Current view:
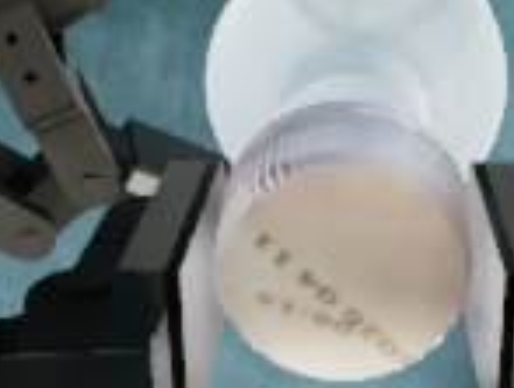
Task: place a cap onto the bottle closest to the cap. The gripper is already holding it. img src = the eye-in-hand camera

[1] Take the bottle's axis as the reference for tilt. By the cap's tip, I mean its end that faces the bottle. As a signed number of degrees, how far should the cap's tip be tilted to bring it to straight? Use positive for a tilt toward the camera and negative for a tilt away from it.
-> -3°
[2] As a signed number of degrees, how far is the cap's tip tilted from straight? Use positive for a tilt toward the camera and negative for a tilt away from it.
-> +3°
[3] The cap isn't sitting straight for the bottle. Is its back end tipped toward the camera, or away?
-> Away
